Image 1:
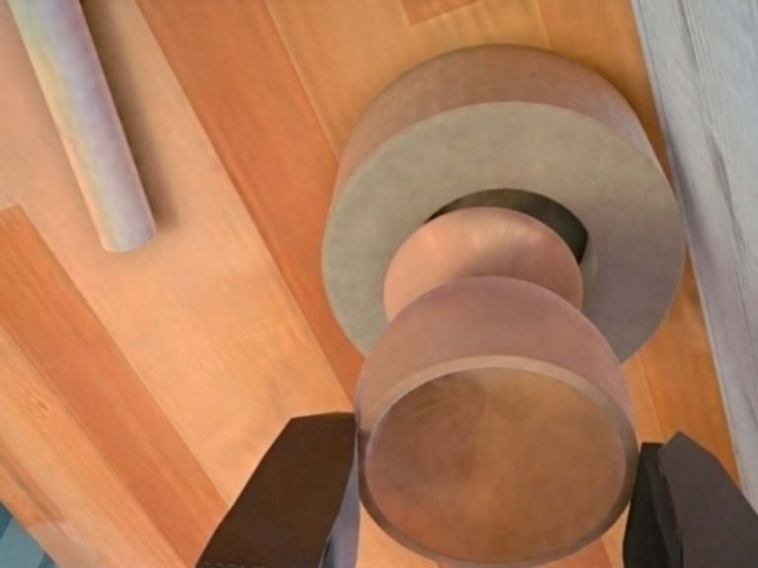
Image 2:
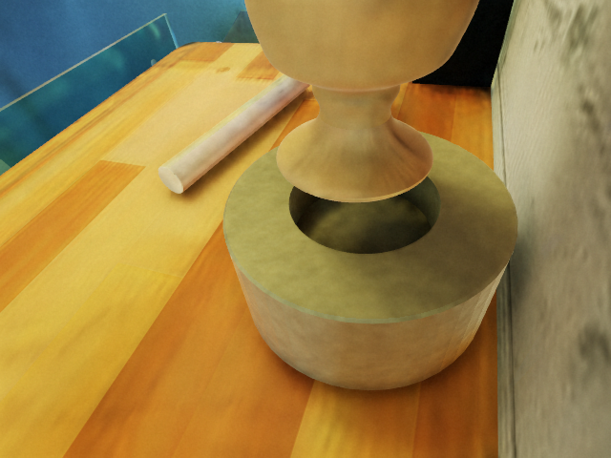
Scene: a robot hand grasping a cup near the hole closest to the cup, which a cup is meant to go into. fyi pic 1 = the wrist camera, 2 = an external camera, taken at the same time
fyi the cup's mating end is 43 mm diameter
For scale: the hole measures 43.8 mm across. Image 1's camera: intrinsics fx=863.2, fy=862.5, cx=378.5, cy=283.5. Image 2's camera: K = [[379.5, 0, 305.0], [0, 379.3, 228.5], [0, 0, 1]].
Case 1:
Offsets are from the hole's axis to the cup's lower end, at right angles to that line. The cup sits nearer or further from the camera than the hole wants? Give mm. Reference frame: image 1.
Nearer, 2 mm.
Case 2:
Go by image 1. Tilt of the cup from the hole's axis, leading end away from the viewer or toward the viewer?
away
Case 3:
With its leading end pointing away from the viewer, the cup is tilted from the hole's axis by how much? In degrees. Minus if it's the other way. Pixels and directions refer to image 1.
3.8
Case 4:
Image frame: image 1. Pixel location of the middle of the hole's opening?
[499, 272]
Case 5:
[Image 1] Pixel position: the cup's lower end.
[481, 292]
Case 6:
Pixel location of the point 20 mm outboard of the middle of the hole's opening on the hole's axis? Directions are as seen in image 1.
[505, 324]
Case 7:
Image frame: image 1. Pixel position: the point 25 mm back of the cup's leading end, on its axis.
[485, 357]
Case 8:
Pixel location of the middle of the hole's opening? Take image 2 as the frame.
[362, 197]
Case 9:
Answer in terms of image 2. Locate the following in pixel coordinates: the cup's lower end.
[352, 159]
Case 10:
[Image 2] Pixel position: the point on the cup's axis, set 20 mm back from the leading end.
[355, 89]
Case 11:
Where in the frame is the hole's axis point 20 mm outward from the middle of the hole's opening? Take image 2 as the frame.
[364, 138]
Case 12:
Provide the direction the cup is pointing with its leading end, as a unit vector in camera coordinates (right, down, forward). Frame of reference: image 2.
[0.05, 0.74, 0.67]
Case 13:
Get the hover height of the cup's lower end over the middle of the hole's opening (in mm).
11
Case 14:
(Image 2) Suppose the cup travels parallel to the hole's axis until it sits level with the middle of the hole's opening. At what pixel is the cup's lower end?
[352, 188]
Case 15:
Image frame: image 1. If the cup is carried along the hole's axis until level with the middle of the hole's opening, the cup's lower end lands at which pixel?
[479, 265]
